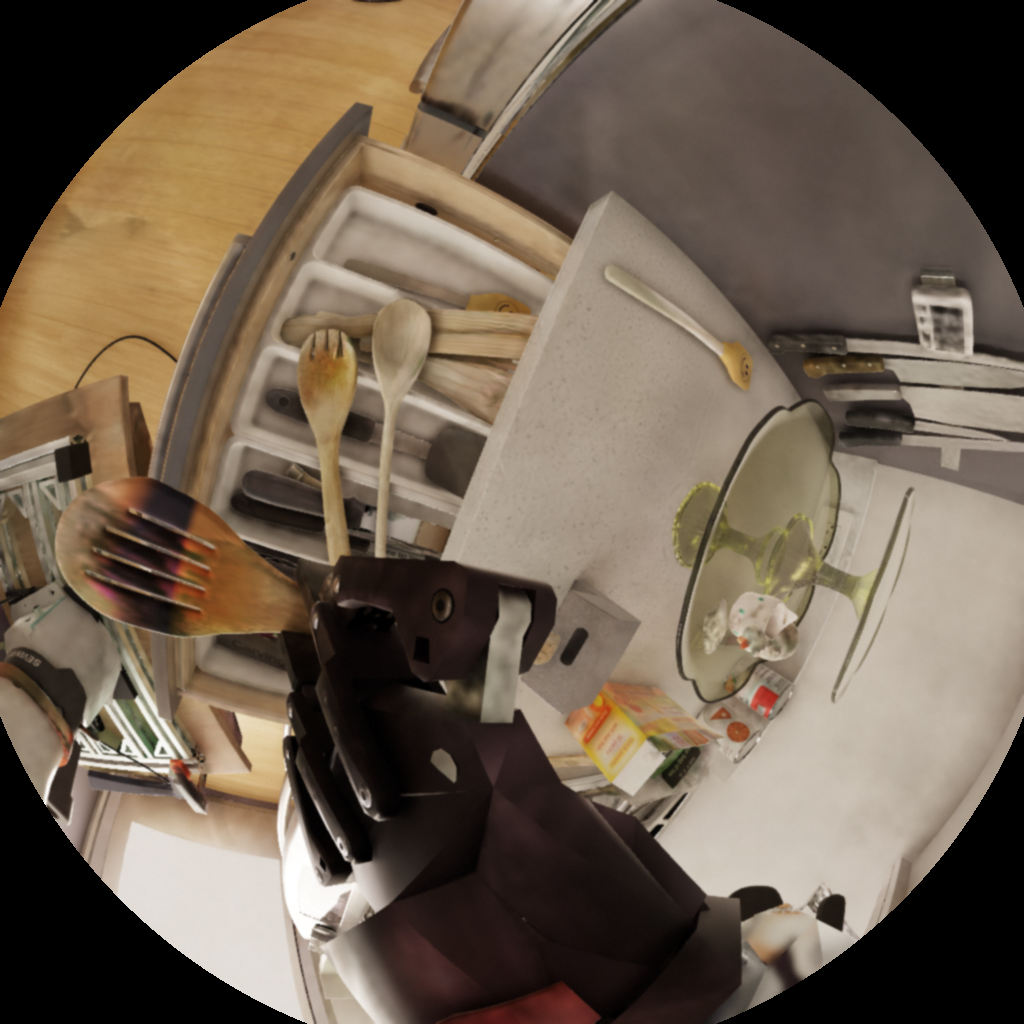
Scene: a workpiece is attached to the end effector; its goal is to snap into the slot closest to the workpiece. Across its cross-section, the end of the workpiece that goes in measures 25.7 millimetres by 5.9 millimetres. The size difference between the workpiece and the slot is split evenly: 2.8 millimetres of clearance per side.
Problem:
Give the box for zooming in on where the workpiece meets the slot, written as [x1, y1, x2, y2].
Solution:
[520, 590, 620, 690]
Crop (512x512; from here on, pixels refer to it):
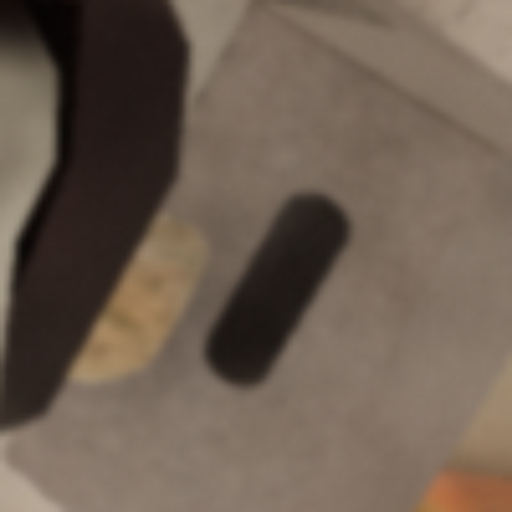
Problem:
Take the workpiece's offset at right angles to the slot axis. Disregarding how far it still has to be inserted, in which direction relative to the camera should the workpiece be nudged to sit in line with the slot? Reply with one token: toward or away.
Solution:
toward
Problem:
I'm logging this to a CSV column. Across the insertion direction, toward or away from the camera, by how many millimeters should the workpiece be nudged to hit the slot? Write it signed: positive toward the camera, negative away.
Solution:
7.7
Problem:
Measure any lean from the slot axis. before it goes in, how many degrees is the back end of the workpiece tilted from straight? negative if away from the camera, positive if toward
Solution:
-6°
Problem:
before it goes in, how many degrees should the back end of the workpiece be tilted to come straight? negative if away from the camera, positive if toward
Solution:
+6°
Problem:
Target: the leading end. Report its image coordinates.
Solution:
(176, 303)
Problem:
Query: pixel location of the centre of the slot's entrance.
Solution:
(275, 291)
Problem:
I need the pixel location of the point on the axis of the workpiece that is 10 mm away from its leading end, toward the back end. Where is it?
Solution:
(131, 299)
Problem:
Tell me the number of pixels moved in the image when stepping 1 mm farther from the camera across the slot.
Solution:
6.2
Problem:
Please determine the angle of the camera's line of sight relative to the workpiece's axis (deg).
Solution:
37°
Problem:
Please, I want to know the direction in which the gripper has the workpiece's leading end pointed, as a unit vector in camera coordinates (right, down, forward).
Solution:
[0.68, 0.32, 0.66]
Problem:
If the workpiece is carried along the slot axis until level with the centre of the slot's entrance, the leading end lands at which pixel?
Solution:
(228, 300)
